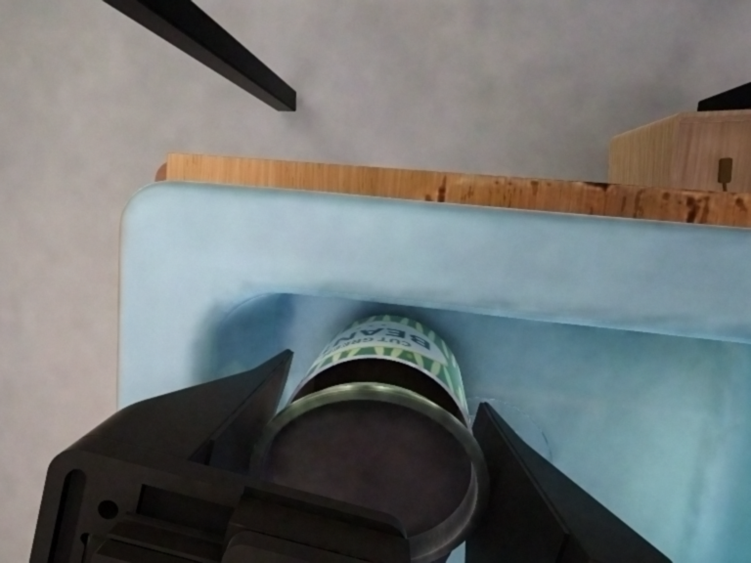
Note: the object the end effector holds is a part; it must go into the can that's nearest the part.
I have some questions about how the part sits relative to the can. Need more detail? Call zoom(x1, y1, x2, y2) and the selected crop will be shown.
zoom(190, 183, 570, 563)
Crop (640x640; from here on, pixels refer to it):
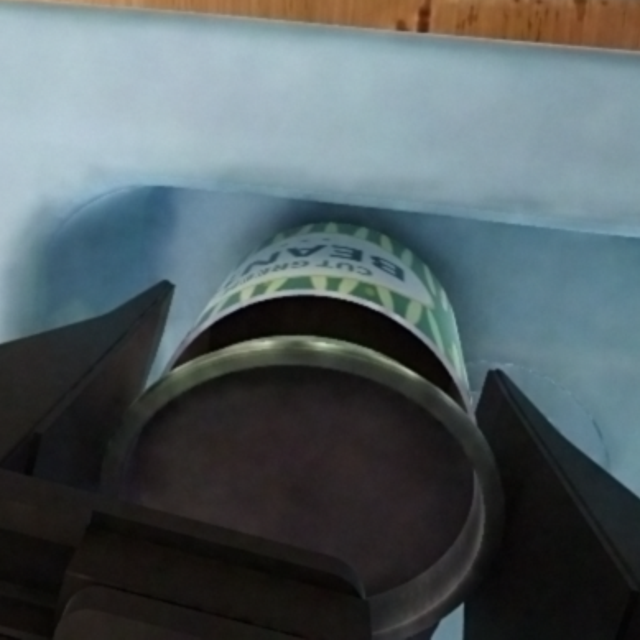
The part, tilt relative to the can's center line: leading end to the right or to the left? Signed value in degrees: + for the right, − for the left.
-4
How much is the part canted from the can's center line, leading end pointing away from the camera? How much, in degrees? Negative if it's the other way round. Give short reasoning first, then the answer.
Leading end at (303, 473)
10 mm back along its center line: (299, 519)
If it were straight, that would be at (297, 505)
The difference has a component of 14.3 px further from the camera
At about 5.72 px/mm, that's 14.3 / 5.72 = 2.5 mm
Its rear end leans asin(2.5 / 10) = 14° that way, so its leading end points nearer to the camera
=> -14
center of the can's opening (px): (310, 450)
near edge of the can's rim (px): (342, 298)
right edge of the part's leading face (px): (468, 502)
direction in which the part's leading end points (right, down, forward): [0.07, -0.40, 0.91]
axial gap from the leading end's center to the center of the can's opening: 10.3 mm
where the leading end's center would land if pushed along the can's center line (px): (310, 445)
